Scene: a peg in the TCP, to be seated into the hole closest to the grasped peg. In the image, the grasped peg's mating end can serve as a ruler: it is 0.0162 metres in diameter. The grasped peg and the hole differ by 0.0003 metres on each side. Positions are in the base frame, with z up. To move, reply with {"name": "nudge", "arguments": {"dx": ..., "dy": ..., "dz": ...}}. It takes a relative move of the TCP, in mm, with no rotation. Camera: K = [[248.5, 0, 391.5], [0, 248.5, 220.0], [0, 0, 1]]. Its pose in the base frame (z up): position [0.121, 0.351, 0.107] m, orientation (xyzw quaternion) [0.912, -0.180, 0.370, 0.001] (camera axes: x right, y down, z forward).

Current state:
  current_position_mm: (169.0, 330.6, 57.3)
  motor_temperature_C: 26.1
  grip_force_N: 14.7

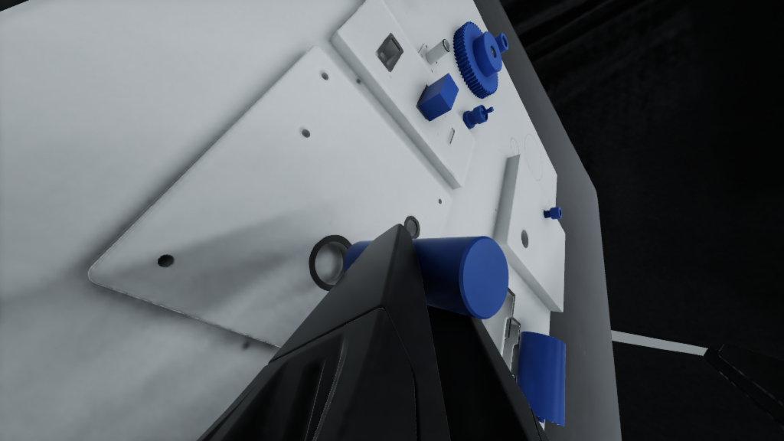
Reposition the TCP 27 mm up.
{"name": "nudge", "arguments": {"dx": 0.0, "dy": 0.0, "dz": 27.0}}

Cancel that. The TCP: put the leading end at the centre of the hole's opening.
{"name": "nudge", "arguments": {"dx": -1.5, "dy": 1.1, "dz": -16.8}}
